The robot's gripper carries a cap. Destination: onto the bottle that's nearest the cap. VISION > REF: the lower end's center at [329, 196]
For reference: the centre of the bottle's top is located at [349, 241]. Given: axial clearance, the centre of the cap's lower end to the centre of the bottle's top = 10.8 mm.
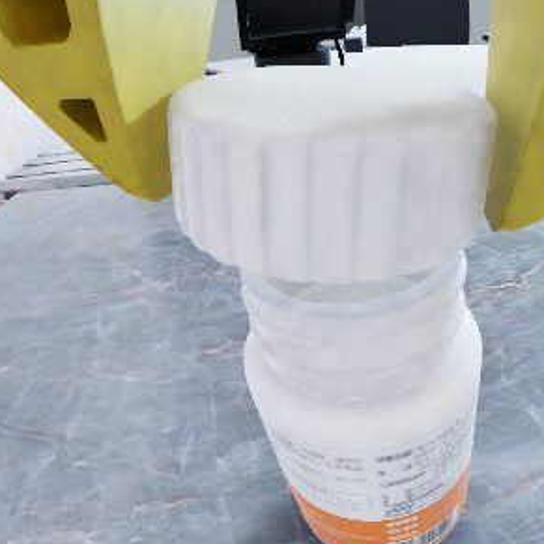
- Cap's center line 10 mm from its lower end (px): [331, 125]
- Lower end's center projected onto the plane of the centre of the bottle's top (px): [337, 261]
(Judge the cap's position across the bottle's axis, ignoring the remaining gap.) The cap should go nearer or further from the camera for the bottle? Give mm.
Further, 5.4 mm.
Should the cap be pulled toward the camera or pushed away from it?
pushed
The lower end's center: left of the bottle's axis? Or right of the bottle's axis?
Left
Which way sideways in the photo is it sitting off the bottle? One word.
left
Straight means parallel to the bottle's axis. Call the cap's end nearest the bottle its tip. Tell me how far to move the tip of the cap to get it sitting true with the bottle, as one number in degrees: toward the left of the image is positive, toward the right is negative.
-7°
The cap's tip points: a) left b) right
a
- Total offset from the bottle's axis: 5.8 mm
